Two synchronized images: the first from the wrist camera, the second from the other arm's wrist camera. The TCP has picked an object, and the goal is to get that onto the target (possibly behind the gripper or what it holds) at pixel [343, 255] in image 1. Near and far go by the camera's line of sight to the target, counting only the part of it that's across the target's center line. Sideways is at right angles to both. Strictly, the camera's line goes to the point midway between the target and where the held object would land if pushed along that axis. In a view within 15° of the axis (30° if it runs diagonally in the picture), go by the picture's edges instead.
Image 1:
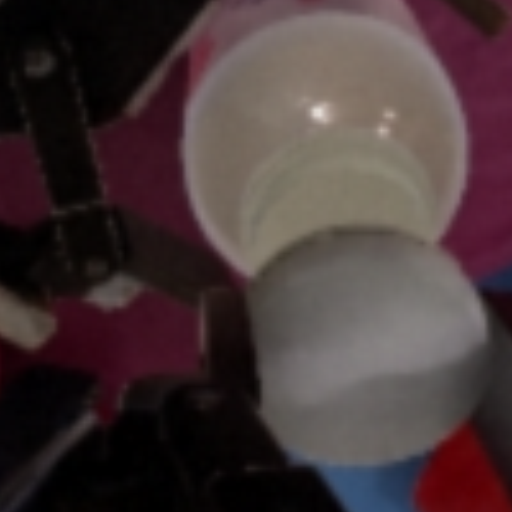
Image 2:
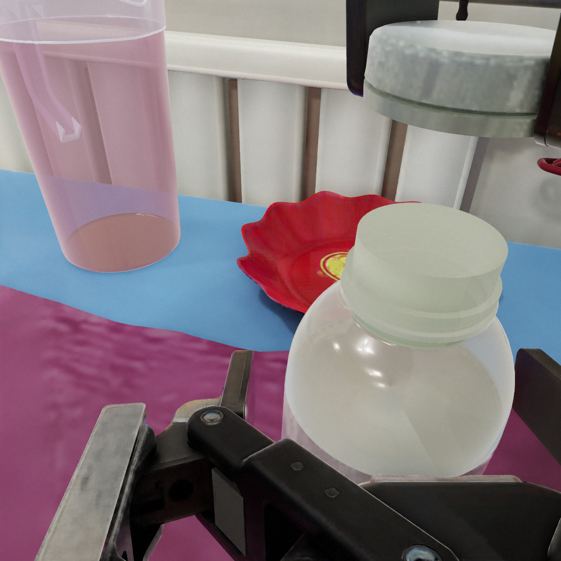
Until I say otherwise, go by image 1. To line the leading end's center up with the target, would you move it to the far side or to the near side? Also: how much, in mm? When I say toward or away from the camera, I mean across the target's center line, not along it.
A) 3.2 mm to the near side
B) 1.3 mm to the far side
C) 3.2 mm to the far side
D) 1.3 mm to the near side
C
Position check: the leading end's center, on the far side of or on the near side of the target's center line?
near side
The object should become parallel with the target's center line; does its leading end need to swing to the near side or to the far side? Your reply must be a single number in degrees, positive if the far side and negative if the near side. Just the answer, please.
-0.1
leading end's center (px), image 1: (354, 330)
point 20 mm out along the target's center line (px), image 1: (357, 308)
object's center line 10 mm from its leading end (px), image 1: (362, 364)
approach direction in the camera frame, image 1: [0.06, -0.47, 0.88]
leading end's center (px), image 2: (464, 103)
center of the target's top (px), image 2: (430, 235)
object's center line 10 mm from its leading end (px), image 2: (477, 46)
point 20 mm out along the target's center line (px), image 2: (448, 155)
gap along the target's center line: 31.8 mm
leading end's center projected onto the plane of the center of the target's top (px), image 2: (431, 242)
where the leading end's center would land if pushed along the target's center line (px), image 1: (332, 243)
